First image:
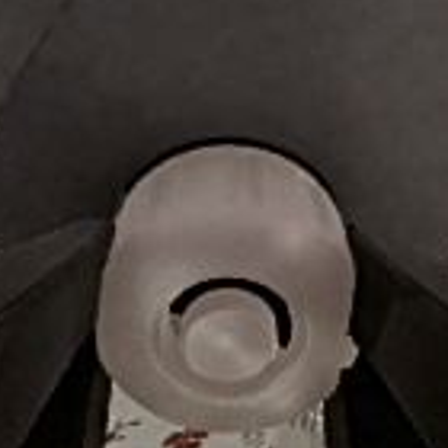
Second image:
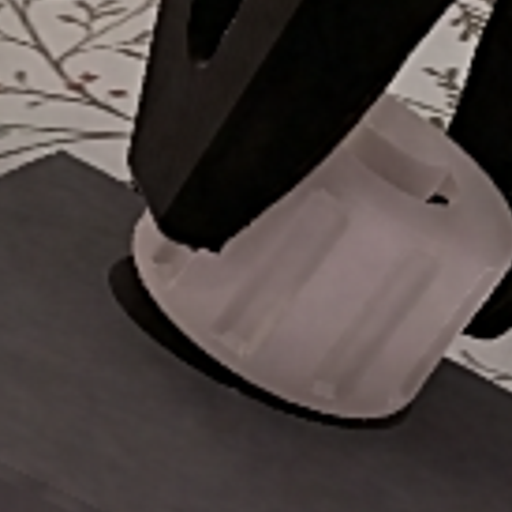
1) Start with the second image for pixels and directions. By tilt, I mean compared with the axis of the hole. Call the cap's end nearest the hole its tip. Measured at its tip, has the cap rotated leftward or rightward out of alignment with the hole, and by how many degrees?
Leftward, 6°
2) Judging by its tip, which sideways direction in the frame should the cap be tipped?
Right
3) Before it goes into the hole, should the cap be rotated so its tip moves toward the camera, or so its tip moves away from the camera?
It should be rotated so its tip moves toward the camera.
